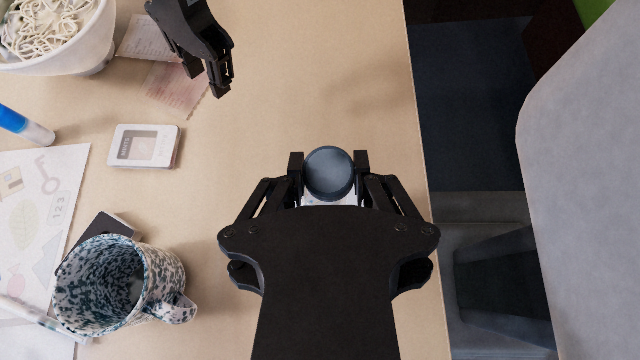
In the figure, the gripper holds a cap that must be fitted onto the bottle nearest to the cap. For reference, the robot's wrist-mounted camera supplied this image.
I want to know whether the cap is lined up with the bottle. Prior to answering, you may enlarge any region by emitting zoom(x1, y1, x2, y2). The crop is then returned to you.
zoom(270, 130, 380, 240)
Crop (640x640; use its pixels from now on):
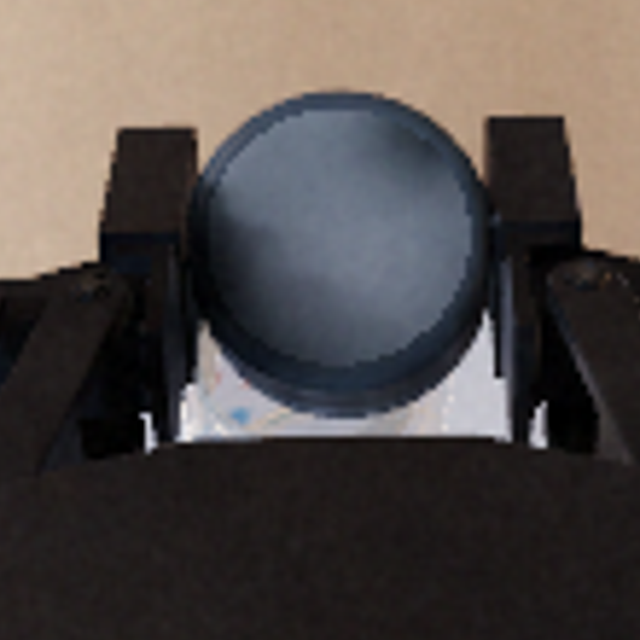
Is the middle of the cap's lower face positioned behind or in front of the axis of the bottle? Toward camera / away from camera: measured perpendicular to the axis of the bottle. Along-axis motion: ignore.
behind
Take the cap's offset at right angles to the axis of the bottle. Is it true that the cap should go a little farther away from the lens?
No
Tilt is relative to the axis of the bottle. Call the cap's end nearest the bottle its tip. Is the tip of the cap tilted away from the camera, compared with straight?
Yes
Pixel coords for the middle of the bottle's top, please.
(302, 342)
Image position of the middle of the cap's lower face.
(344, 274)
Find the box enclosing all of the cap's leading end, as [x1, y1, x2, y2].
[199, 135, 490, 419]
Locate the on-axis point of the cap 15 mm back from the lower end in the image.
(338, 241)
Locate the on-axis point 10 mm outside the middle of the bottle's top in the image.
(296, 314)
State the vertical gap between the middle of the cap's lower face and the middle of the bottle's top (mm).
6.2 mm
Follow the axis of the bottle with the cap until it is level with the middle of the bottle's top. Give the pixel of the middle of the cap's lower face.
(346, 293)
